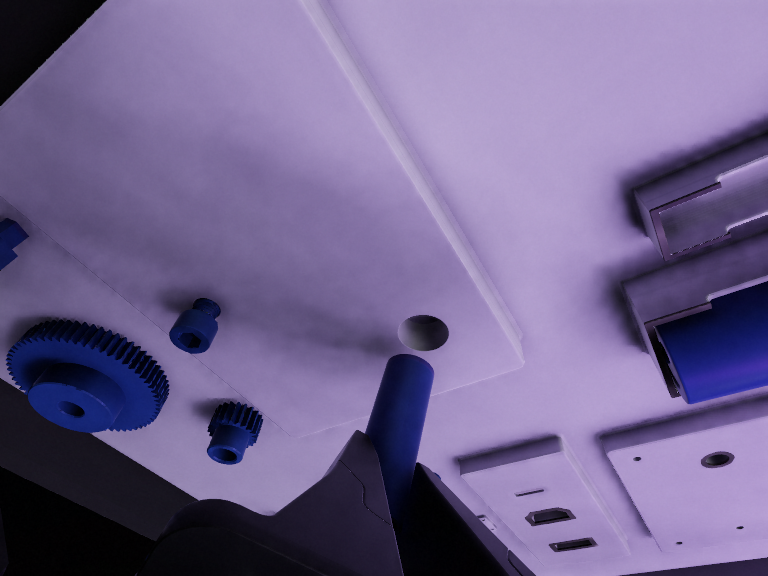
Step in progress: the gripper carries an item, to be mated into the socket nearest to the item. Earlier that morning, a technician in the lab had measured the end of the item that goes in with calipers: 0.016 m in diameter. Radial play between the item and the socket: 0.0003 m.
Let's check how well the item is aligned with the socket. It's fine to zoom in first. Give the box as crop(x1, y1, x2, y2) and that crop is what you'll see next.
crop(280, 280, 520, 520)
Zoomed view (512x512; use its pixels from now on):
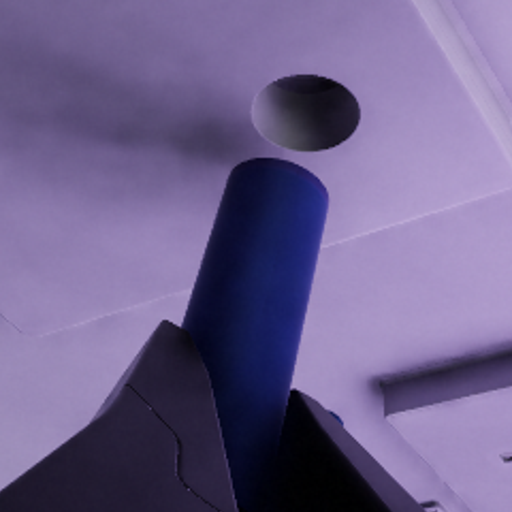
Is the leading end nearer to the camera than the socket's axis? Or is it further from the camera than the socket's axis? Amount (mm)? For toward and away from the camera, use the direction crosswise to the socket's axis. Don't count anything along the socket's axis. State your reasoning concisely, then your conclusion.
Leading end at [278, 190], socket at [305, 115]
Gap along the axis ≈ 10.2 mm
Pushed straight in, it lands at [280, 142]
Its miss has a component of 28.0 px further from the camera
Scale that way ≈ 4.43 px/mm
Offset = 28.0 / 4.43 = 6.3 mm
=> further, 6.3 mm
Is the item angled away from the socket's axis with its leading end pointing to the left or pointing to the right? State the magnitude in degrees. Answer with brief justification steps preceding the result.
Leading end at [278, 190]
30 mm back along its center line: [231, 367]
If it were straight, that would be at [271, 368]
The difference has a component of 40.2 px to the left
At about 7.69 px/mm, that's 40.2 / 7.69 = 5.2 mm
Its tail end leans asin(5.2 / 30) = 10° that way, so its leading end points to the right
=> right, 10 deg
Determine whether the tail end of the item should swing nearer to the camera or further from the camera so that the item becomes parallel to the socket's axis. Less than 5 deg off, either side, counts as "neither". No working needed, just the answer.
neither
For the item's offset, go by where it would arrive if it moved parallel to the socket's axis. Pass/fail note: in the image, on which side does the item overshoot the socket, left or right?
Left
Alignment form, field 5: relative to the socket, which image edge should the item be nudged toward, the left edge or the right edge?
Right edge
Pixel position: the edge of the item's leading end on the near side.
[278, 156]
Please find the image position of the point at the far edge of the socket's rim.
[303, 152]
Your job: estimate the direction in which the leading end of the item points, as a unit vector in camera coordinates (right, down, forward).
[0.25, -0.64, 0.73]
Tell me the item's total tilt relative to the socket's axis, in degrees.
10 deg
